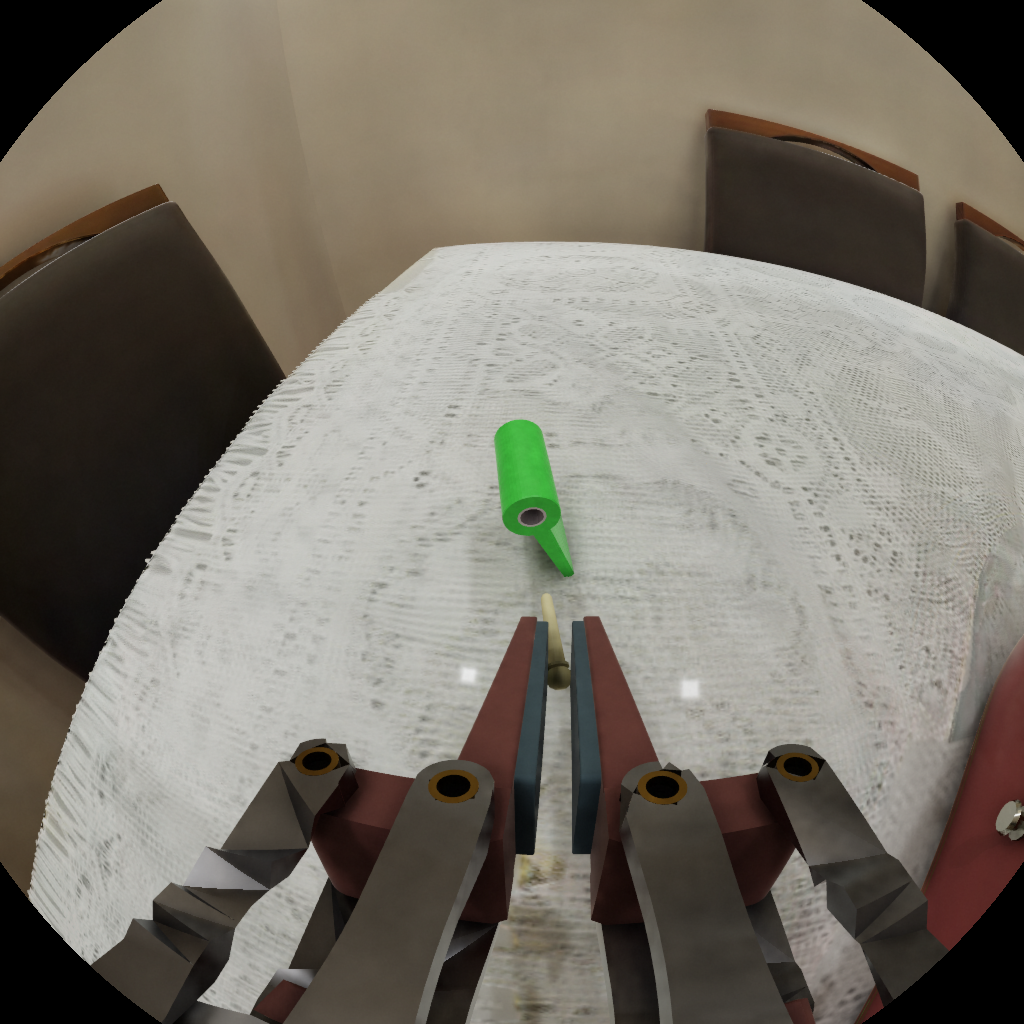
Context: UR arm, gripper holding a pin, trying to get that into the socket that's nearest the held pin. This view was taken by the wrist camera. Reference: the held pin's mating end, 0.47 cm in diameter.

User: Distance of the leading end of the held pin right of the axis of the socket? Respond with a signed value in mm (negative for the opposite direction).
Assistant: 0
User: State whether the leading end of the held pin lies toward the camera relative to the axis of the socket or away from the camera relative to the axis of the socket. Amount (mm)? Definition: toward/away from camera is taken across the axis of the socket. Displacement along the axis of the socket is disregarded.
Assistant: Away, 2 mm
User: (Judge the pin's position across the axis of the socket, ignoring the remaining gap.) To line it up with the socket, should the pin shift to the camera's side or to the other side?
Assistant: the camera's side
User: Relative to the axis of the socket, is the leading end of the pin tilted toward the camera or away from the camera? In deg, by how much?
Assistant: Away, 0.4°
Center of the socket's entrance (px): (532, 517)
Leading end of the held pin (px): (545, 595)
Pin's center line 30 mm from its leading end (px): (561, 688)
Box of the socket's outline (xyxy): [520, 509, 543, 524]
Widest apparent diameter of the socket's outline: 24 px
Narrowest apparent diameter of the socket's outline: 16 px
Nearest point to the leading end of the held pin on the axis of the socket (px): (544, 592)
